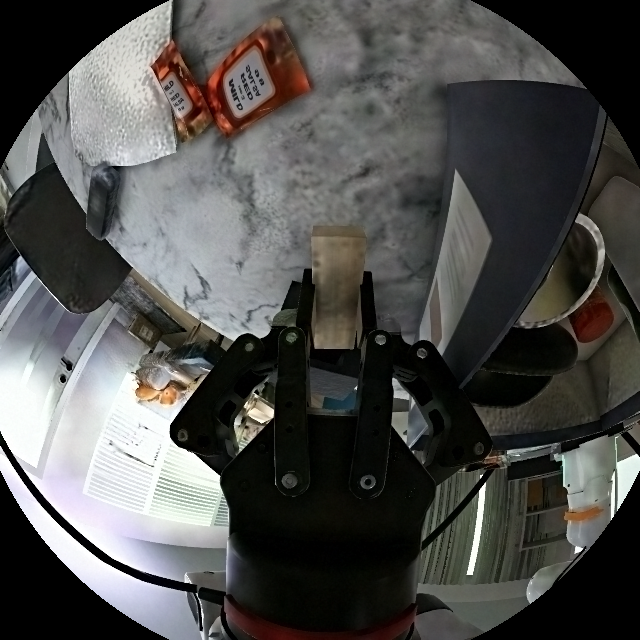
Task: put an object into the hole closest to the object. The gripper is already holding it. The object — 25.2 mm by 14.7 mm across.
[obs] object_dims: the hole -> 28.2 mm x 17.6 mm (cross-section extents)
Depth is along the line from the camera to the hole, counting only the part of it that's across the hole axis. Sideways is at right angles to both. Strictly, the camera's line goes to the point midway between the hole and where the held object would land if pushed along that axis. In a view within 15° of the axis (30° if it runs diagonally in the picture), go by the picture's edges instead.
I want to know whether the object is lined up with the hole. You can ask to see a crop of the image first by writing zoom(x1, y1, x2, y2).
zoom(230, 200, 440, 410)
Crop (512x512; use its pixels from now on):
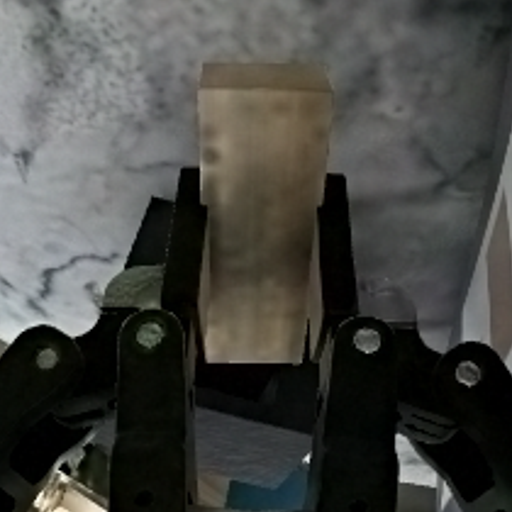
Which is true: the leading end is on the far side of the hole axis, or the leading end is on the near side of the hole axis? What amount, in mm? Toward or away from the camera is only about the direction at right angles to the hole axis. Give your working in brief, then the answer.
Leading end at (253, 343), hole at (235, 370)
Gap along the axis ≈ 27.7 mm
Pushed straight in, it lands at (233, 388)
Its miss has a component of 16.9 px to the near side
Scale that way ≈ 2.79 px/mm
Offset = 16.9 / 2.79 = 6.1 mm
Answer: 6.1 mm to the near side
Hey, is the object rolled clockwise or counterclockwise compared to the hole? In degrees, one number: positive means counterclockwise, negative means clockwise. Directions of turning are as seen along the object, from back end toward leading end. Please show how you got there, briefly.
Across its leading end, its midline runs from (207, 343) to (300, 344)
Matched to the hole, that would run from (208, 338) to (300, 349)
So it's rolled about 9° counterclockwise
Answer: 9
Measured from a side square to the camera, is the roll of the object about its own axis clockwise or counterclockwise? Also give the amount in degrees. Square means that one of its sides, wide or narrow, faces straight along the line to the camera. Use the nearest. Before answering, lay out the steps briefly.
Across its leading end, its midline runs from (207, 343) to (300, 344)
Square to the camera, that would run from (207, 341) to (300, 345)
So it's rolled about 3° counterclockwise
Answer: 3 degrees counterclockwise
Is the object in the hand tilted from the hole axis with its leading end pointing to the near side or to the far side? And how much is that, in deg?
8 degrees to the near side
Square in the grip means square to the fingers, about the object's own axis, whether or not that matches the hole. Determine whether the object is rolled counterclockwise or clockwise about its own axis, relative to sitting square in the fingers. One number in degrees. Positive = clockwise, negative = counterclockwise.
-2
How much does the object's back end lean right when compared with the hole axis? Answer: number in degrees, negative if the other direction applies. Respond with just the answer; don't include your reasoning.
-15
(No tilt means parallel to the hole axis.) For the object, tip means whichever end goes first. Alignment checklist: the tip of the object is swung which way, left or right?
right
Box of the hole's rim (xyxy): [185, 336, 281, 406]
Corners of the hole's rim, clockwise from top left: (197, 336), (281, 358), (273, 406), (185, 383)
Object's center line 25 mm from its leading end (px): (257, 272)
